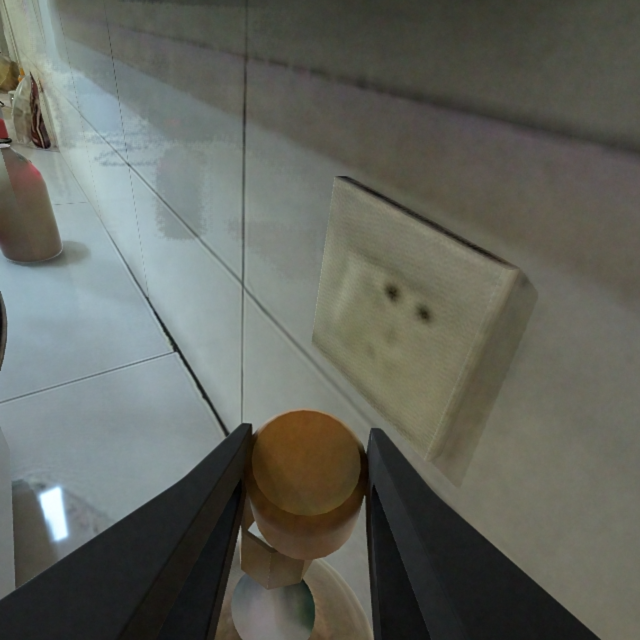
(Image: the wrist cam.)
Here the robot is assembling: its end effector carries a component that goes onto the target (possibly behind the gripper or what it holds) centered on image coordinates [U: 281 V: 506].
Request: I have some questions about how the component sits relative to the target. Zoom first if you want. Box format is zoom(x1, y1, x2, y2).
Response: zoom(190, 370, 430, 610)
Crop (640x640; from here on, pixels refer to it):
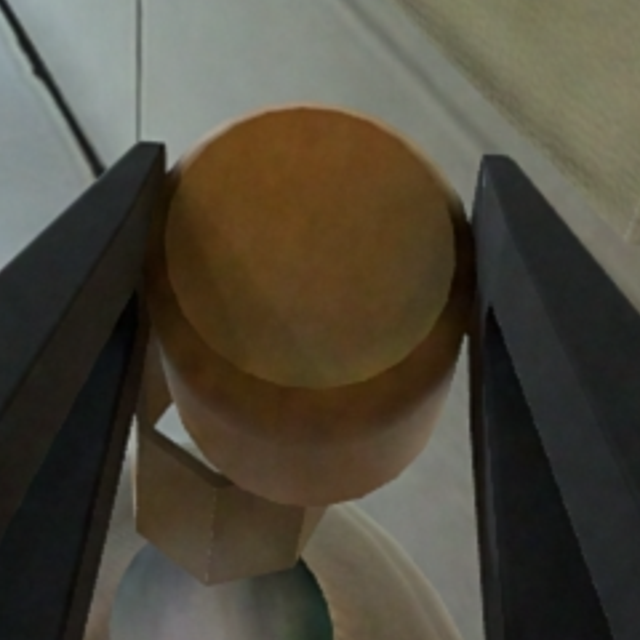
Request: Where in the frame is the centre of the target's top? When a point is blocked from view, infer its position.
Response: (244, 363)
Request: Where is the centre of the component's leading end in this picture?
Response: (309, 344)
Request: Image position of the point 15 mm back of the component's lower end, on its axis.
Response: (317, 292)
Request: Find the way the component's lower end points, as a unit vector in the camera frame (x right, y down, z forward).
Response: [-0.09, 0.70, 0.71]
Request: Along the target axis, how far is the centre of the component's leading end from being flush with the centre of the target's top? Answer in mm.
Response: 5 mm
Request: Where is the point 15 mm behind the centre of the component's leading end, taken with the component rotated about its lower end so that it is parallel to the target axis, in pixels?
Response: (323, 268)
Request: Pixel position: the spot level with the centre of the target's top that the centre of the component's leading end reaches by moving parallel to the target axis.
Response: (305, 365)
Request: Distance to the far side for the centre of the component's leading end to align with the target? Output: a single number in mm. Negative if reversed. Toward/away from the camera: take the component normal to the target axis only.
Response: -1
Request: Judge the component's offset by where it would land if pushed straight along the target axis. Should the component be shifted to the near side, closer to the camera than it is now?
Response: Yes
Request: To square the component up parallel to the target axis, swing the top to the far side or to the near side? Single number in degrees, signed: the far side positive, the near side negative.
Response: 11
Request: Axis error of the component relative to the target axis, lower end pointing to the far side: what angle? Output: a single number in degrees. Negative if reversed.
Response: 11
